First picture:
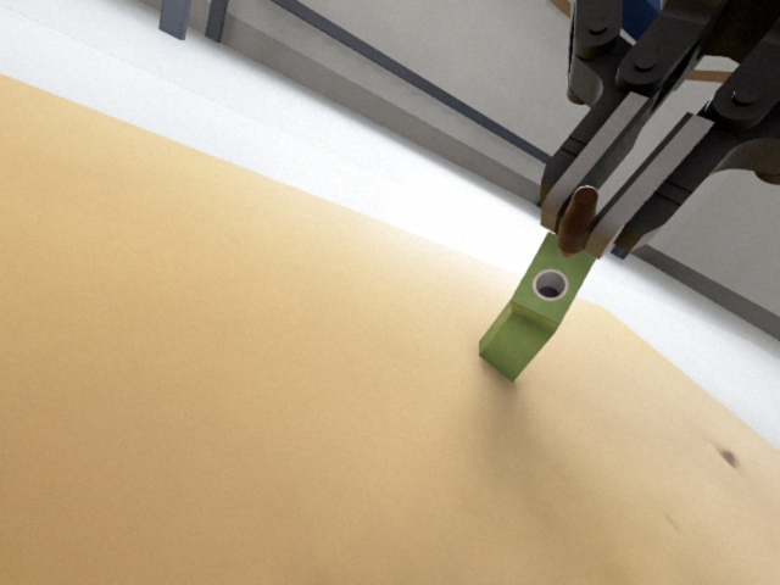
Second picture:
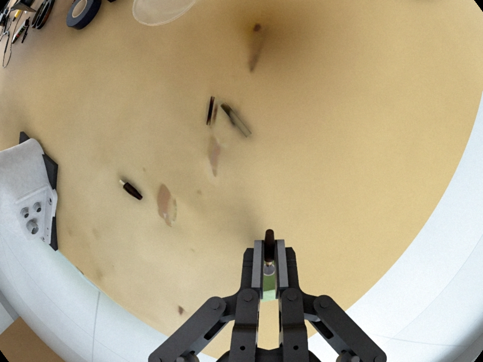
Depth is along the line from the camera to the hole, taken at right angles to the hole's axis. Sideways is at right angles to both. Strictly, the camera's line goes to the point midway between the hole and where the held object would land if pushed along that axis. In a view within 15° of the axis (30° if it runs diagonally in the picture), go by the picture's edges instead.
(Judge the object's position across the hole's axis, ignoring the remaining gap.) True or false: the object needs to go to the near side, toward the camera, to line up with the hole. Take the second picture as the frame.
False

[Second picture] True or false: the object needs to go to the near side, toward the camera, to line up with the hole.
False
